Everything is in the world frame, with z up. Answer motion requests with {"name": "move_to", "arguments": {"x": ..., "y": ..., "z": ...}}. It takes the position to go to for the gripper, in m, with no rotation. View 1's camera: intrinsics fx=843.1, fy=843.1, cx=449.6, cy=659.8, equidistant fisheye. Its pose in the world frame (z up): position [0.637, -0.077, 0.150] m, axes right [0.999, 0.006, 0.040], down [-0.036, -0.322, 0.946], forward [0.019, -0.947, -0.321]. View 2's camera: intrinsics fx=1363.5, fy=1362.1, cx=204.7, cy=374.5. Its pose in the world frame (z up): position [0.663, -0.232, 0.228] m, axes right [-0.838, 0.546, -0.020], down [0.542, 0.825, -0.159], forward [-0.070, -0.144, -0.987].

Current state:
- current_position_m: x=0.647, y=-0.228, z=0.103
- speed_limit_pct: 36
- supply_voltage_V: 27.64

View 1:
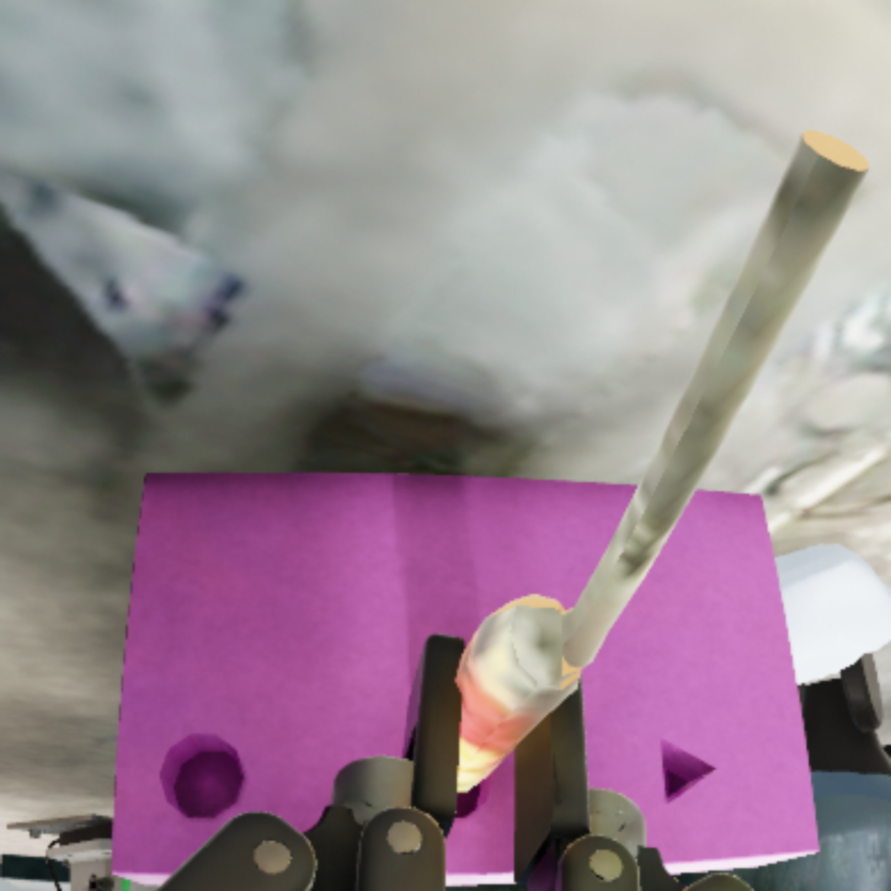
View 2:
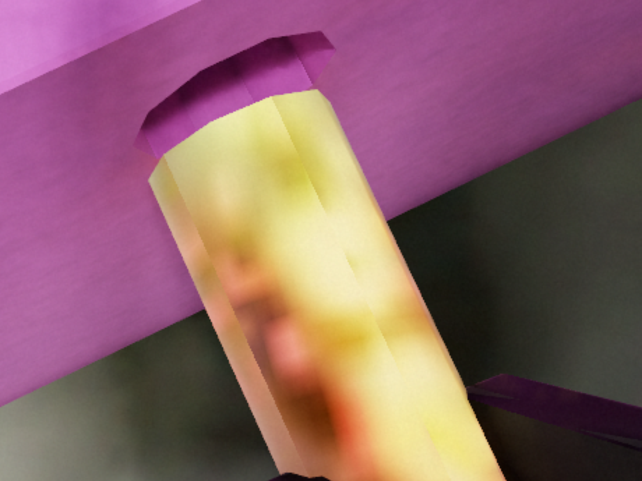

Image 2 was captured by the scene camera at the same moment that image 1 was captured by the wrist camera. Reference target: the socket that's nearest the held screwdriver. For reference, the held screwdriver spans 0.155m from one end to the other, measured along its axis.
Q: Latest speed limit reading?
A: 36%

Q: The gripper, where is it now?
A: x=0.647, y=-0.228, z=0.103

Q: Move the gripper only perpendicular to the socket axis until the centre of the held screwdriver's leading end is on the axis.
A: {"name": "move_to", "arguments": {"x": 0.646, "y": -0.228, "z": 0.108}}
